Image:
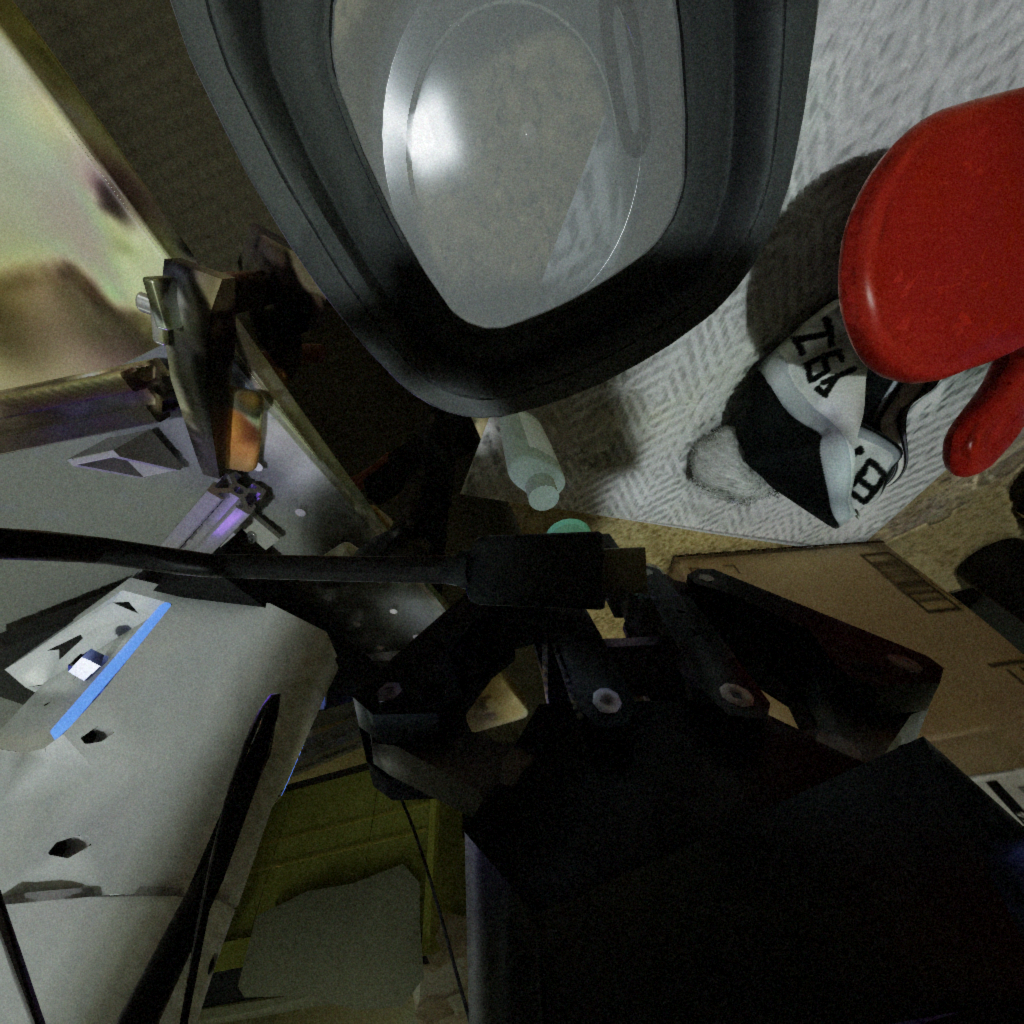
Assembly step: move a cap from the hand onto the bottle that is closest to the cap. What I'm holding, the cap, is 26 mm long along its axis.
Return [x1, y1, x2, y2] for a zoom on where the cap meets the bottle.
[500, 460, 620, 580]
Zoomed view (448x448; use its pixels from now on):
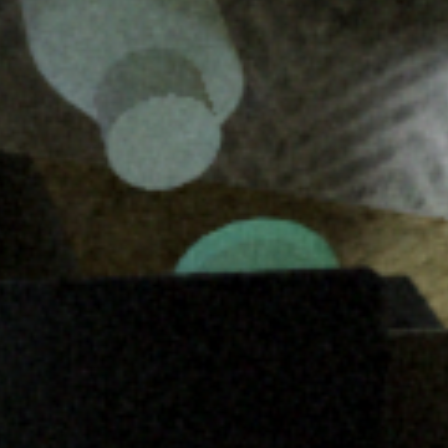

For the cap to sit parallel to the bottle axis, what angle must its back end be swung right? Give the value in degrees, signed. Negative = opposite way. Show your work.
Leading end at (253, 282)
10 mm back along its center line: (267, 335)
If it were straight, that would be at (272, 334)
The difference has a component of 4.5 px left
At about 7.93 px/mm, that's 4.5 / 7.93 = 0.6 mm
Its back end leans asin(0.6 / 10) = 3° that way, so its leading end points right
Answer: 3
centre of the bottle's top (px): (163, 143)
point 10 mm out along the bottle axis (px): (176, 183)
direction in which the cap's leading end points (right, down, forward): [-0.05, -0.62, 0.79]
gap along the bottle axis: 32.3 mm
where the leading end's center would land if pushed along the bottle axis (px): (204, 142)
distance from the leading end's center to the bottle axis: 6.3 mm
